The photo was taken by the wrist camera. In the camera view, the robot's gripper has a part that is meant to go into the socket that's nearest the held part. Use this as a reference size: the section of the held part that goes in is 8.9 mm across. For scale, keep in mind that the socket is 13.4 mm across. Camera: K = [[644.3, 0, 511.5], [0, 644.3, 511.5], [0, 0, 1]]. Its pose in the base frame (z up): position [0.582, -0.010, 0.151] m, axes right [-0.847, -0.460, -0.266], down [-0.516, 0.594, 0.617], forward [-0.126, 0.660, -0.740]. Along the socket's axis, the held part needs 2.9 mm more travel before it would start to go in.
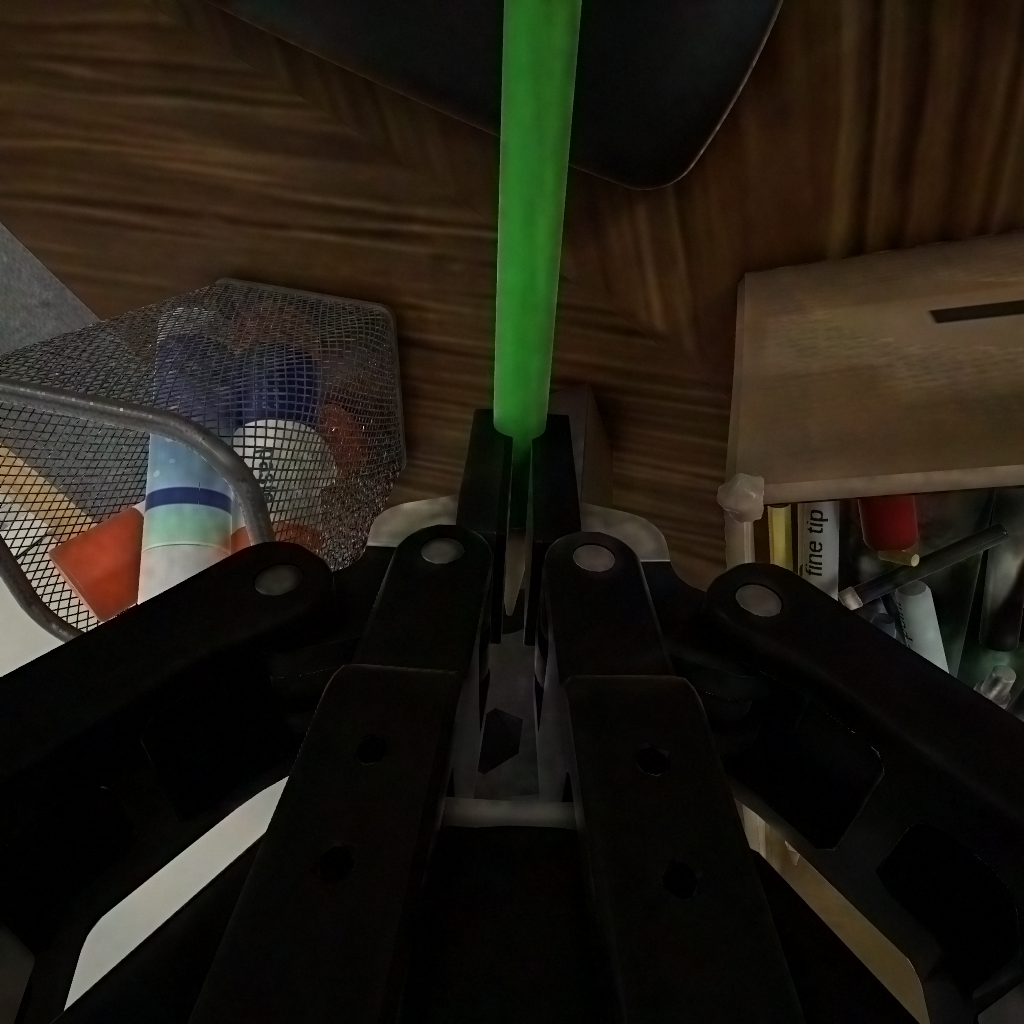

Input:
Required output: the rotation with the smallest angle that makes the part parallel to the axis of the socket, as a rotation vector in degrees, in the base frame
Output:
[-4, -4, 23]

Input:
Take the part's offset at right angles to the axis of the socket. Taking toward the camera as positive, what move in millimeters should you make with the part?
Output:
-3.9 mm

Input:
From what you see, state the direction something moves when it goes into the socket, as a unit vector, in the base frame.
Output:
[-0.77, 0.64, 0.00]

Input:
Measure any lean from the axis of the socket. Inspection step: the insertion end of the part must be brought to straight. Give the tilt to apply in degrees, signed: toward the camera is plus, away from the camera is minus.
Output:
8°

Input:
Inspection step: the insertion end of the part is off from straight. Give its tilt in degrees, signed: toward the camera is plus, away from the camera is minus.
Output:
-8°

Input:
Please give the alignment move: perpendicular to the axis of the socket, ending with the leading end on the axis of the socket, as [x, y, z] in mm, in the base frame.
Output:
[0.9, 1.1, -3.7]

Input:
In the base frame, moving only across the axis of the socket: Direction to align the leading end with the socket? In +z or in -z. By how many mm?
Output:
-z, 3.7 mm

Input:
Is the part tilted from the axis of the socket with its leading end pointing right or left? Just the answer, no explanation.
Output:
Left

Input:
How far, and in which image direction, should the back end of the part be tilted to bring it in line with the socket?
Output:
22° to the left
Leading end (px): (509, 613)
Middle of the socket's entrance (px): (512, 610)
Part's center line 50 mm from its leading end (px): (521, 391)
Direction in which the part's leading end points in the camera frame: [-0.04, 0.82, 0.57]
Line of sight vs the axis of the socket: 51 degrees
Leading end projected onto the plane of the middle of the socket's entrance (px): (514, 623)
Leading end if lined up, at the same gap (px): (507, 601)
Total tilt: 23 degrees
